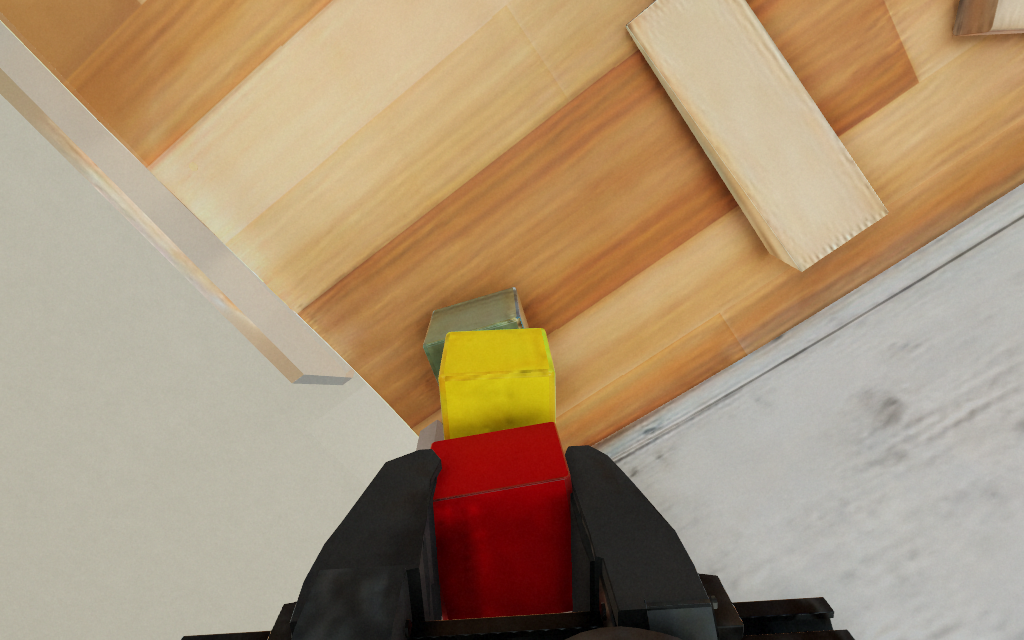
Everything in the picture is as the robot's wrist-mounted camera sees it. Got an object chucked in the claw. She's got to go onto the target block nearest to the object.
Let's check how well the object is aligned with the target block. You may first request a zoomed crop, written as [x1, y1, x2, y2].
[310, 270, 650, 610]
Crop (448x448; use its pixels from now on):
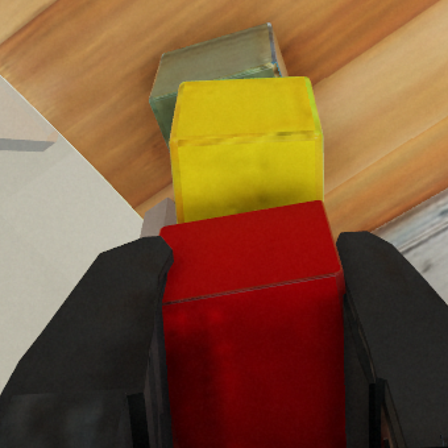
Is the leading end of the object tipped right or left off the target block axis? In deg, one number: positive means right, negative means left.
0
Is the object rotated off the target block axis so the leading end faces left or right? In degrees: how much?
0 deg
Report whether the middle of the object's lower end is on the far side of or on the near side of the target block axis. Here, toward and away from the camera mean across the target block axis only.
far side
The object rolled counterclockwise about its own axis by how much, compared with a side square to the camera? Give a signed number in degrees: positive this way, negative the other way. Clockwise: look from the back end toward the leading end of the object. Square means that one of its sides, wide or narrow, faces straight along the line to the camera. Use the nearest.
8
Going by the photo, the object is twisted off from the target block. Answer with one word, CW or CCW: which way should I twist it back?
CW
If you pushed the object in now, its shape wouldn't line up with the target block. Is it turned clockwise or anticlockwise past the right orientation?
It's turned anticlockwise past it.
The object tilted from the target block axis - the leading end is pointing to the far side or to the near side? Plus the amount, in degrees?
11 deg to the far side
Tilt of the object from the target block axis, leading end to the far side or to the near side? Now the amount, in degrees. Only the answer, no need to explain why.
11 deg to the far side
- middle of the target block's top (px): [249, 204]
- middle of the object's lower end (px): [254, 283]
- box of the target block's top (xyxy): [168, 133, 325, 270]
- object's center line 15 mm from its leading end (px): [255, 327]
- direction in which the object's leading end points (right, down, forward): [-0.03, -0.19, 0.98]
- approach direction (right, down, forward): [-0.03, -0.37, 0.93]
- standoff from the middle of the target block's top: 11.9 mm
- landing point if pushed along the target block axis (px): [253, 244]
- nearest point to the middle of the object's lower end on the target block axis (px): [250, 241]
